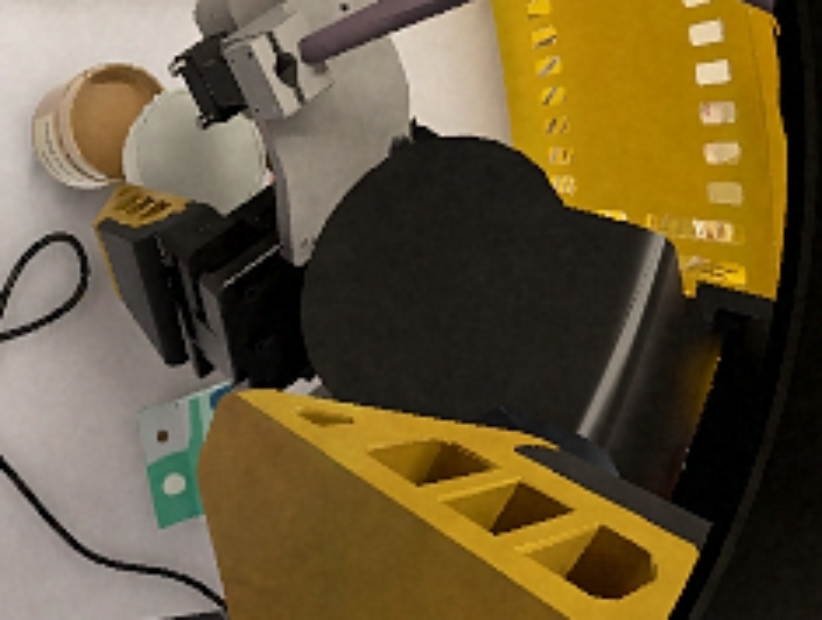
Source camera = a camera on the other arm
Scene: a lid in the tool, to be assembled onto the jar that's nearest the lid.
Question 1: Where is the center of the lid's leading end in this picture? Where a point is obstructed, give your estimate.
[189, 163]
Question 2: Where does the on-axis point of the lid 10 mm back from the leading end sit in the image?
[196, 156]
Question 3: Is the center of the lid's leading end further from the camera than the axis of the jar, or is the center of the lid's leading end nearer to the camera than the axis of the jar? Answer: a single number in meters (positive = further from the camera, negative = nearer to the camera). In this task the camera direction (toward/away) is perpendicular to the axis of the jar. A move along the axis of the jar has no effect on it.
0.0155
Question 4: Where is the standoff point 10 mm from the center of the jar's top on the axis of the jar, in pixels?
[131, 118]
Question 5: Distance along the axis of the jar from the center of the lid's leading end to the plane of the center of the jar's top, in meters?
Hard to tell from this far: about 0.0000 to 0.0280 m. A closer look would settle it.
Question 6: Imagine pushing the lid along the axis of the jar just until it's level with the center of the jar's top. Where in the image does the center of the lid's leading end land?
[166, 166]
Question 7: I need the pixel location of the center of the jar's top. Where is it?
[122, 121]
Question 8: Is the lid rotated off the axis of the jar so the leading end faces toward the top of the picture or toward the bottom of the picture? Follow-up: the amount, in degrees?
14° down
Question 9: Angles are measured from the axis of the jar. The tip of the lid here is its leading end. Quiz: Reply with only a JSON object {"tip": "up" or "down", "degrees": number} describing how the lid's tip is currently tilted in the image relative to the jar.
{"tip": "down", "degrees": 14}
